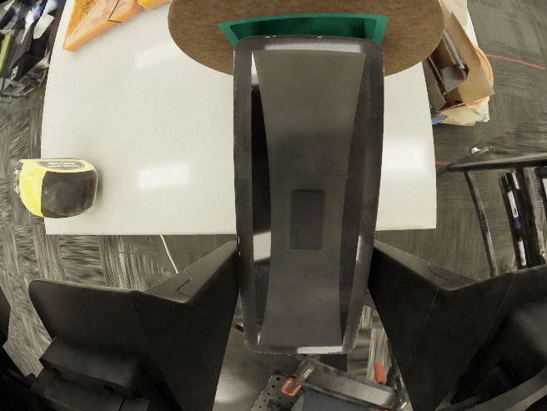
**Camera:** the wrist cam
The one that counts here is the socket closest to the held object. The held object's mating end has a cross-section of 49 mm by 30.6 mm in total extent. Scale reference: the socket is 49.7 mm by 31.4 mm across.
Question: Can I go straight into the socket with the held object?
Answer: Not yet. Swing the held object's tail end 9 degrees closer to the camera, pivoting on its leading end. Roll it 7 degrees counterclockwise, as seen from its tail end. Shift the held object 0.9 mm left. Then guide it straight in.
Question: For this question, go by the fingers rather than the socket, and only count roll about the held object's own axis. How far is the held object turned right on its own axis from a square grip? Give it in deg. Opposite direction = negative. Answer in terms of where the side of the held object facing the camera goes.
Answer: -4
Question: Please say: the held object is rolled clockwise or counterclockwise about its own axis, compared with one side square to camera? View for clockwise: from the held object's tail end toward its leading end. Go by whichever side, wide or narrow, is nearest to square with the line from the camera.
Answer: Clockwise
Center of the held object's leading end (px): [308, 48]
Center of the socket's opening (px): [306, 40]
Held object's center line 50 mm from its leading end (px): [307, 179]
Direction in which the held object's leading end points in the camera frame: [0.00, -0.95, -0.30]
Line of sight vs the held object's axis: 70 degrees
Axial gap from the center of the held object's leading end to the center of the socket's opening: 3.8 mm
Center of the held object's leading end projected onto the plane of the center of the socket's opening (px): [308, 39]
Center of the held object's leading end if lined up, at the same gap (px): [306, 48]
